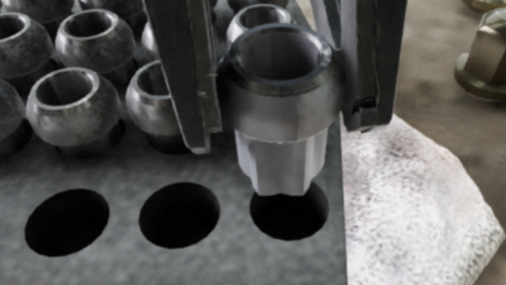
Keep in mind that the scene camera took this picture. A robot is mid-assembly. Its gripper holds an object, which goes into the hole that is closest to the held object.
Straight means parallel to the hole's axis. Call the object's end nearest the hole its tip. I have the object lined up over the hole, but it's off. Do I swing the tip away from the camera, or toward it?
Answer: Toward the camera.
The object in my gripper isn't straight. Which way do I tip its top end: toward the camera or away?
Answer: Away from the camera.
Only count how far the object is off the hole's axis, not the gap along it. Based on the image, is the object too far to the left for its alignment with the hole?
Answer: Yes
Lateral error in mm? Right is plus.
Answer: -2 mm
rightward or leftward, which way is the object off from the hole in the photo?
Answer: leftward
